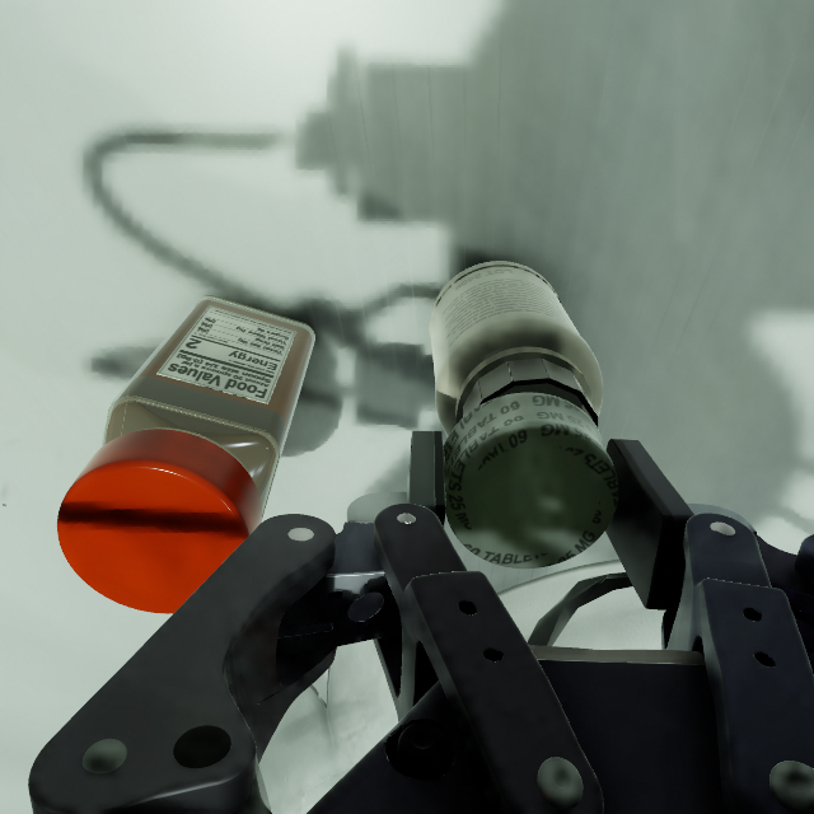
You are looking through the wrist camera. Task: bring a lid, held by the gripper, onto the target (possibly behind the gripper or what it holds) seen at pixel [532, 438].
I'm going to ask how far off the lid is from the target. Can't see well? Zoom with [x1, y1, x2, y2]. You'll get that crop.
[360, 320, 630, 590]
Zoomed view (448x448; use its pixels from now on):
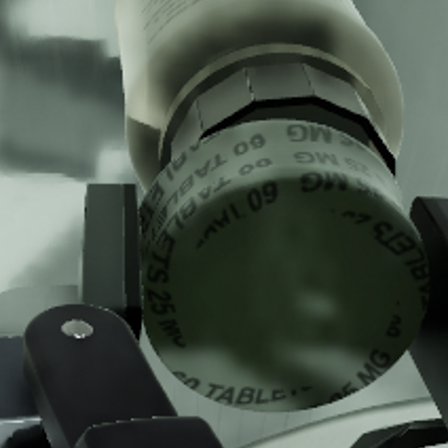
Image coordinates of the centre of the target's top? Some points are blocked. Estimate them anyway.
[286, 195]
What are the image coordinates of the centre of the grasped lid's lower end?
[269, 242]
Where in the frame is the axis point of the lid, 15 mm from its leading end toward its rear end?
[285, 302]
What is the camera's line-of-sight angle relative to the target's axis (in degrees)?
31°
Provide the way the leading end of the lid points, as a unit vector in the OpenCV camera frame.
[0.00, -0.46, 0.89]
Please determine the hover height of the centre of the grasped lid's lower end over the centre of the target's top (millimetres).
10.4 mm
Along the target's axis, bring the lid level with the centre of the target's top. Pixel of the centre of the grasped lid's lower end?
[259, 205]
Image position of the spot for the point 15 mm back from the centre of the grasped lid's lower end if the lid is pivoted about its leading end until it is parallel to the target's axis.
[286, 301]
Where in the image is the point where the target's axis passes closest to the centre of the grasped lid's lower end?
[298, 231]
